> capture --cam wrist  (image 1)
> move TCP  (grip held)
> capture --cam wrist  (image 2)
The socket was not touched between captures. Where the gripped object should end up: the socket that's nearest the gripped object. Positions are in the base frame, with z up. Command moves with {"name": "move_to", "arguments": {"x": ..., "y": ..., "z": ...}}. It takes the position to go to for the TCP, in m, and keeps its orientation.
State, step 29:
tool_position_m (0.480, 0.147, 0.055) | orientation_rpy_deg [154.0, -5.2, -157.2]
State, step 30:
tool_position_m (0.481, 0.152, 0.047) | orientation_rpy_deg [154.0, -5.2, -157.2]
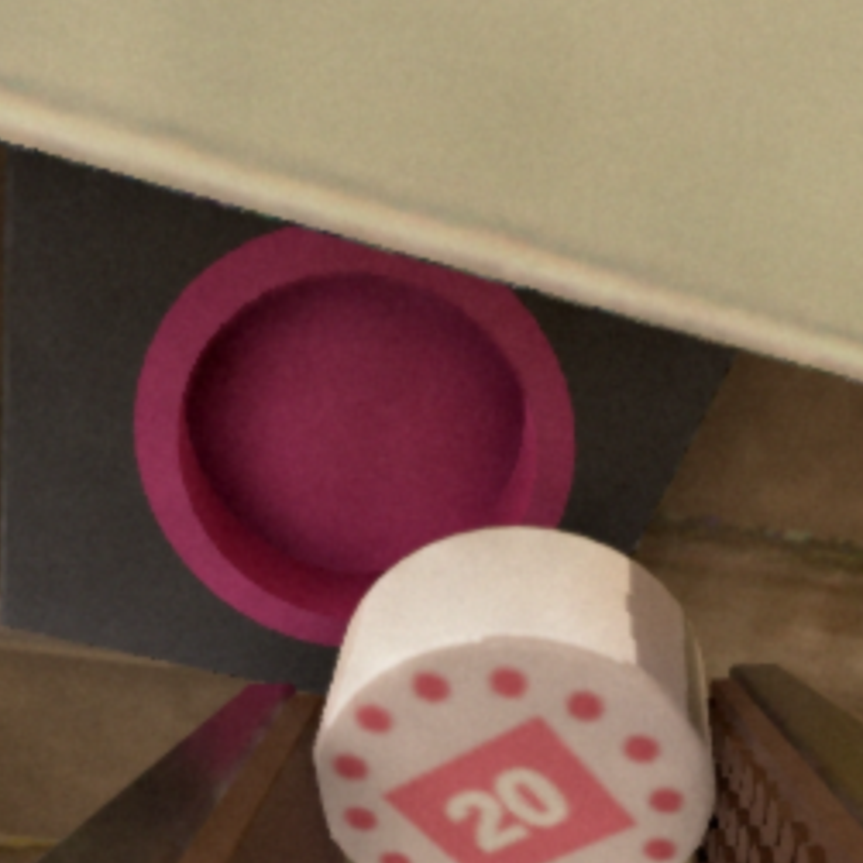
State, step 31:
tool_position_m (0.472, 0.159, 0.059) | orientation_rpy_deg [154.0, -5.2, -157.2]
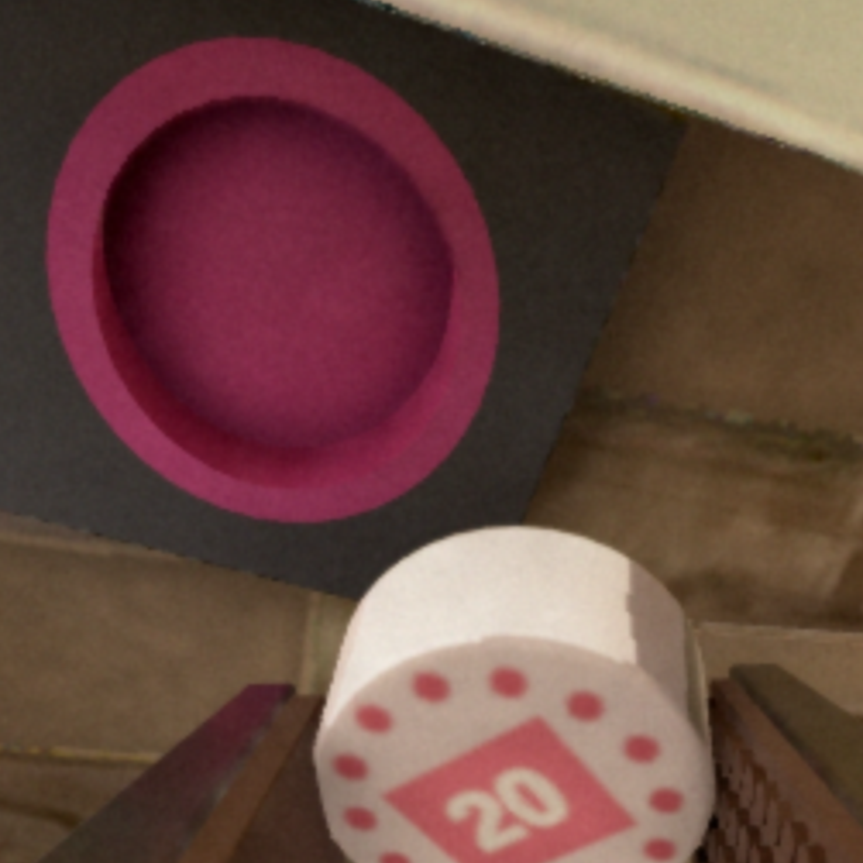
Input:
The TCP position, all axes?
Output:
(0.472, 0.159, 0.059)

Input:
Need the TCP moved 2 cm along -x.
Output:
{"name": "move_to", "arguments": {"x": 0.452, "y": 0.159, "z": 0.059}}

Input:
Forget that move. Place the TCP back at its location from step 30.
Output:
{"name": "move_to", "arguments": {"x": 0.481, "y": 0.152, "z": 0.047}}
